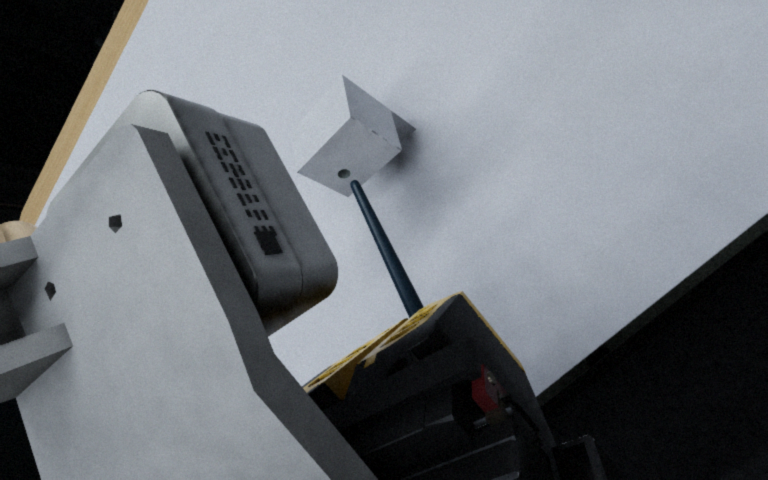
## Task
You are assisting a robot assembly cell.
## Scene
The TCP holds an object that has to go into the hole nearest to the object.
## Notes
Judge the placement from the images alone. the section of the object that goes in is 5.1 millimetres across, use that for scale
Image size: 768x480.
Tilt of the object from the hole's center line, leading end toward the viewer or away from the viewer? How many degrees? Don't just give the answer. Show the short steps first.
If it were straight, the object would be seen about 47° from end-on
It's seen about 60° from end-on
Its rear end leans 60 - 47 = 13° away from the viewer, so its leading end points toward the viewer
Final answer: toward, 13°

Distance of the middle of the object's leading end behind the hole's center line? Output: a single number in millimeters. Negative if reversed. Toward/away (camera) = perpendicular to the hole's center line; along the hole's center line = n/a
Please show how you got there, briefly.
Leading end at (353, 181), hole at (344, 173)
Gap along the axis ≈ 9.2 mm
Pushed straight in, it lands at (350, 167)
Its miss has a component of 5.4 px toward the viewer
Scale that way ≈ 1.49 px/mm
Offset = 5.4 / 1.49 = 3.6 mm
Final answer: -3.6

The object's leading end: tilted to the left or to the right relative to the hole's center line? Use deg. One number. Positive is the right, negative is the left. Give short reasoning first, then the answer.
Leading end at (353, 181)
50 mm back along its center line: (398, 274)
If it were straight, that would be at (369, 272)
The difference has a component of 29.1 px to the right
At about 2.44 px/mm, that's 29.1 / 2.44 = 11.9 mm
Its rear end leans asin(11.9 / 50) = 14° that way, so its leading end points to the left
Final answer: -14

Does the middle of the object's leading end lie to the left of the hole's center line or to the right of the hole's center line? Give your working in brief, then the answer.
Leading end at (353, 181), hole at (344, 173)
Gap along the axis ≈ 9.2 mm
Pushed straight in, it lands at (350, 167)
Its miss has a component of 7.6 px to the right
Scale that way ≈ 2.07 px/mm
Offset = 7.6 / 2.07 = 3.7 mm
Final answer: right
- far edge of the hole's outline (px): (345, 178)
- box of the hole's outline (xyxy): [337, 169, 350, 178]
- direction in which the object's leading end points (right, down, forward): [-0.41, -0.84, 0.36]
